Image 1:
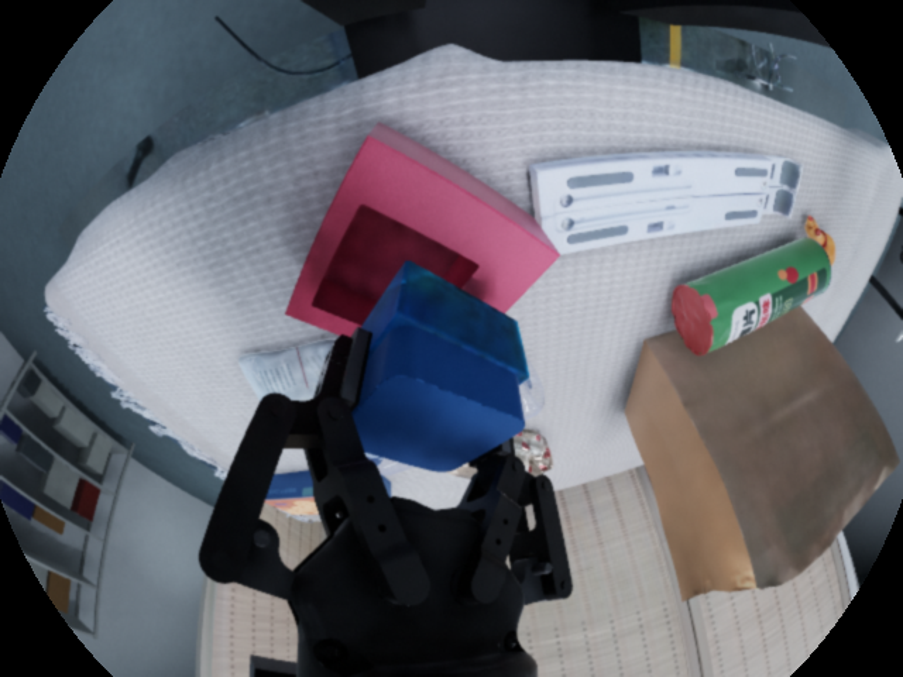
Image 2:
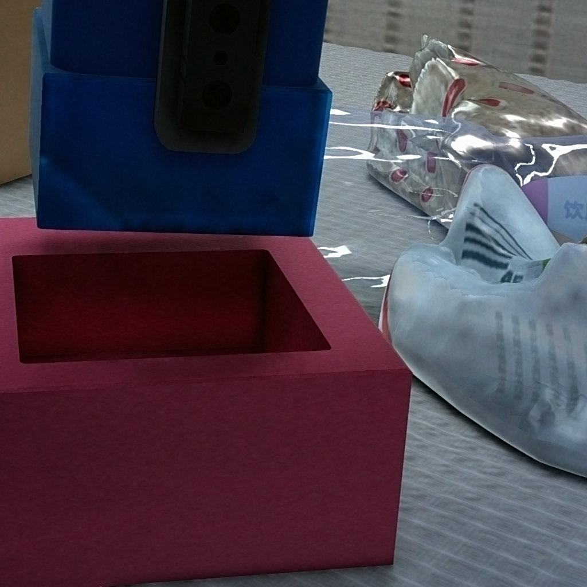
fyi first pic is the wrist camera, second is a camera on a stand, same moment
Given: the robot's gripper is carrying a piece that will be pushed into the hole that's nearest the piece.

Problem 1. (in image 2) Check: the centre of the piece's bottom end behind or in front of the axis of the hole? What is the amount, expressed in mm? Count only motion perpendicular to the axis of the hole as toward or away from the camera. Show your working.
Image 2: leading end at (162,184), hole at (160,299)
Image 1: leading end at (430,334), hole at (390,285)
Let g be the gap along the axis, d the offset away from image 2's camera, and s the offset to the right in image 2
s ≈ 0.0 mm
In image 2 it looks 29.2 mm out along the axis: 0.93 g + 0.37 d = 29.2
In image 1 it looks 21.6 mm across the axis (right is positive): 0.84 d - 0.54 s = 21.6
Solving: g = 21.2 mm, d = 25.7 mm
=> 25.7 mm behind
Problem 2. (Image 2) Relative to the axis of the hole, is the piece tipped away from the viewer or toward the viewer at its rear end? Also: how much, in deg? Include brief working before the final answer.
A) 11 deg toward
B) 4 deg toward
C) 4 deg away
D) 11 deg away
If it were straight, the piece would be seen about 74° from end-on
It's seen about 70° from end-on
Its rear end leans 74 - 70 = 4° toward the viewer, so its leading end points away from the viewer
=> B
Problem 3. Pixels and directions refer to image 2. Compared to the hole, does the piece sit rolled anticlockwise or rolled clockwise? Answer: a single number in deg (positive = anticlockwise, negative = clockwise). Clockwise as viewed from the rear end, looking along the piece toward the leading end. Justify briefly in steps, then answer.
Across its leading end, its midline runs from (32,179) to (285,189)
Matched to the hole, that would run from (32,179) to (285,188)
So it's rolled about 0°
=> 0
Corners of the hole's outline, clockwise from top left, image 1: (360,203), (480,265), (414,346), (310,305)
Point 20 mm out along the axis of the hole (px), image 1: (389,309)
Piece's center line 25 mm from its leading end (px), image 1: (428,372)
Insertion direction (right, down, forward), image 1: [-0.10, -0.70, 0.70]
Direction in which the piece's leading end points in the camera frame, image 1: [-0.01, -0.71, 0.71]
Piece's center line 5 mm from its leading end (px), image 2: (163,165)
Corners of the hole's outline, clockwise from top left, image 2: (11,255), (267,249), (333,350), (20,364)
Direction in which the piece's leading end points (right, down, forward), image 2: [-0.12, 0.90, 0.41]
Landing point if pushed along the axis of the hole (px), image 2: (160,262)
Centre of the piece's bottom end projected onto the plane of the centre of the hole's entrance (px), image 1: (428,307)
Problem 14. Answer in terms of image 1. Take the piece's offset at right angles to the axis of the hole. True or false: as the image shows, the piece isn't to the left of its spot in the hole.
True
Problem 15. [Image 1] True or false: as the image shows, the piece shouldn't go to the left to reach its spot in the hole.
False
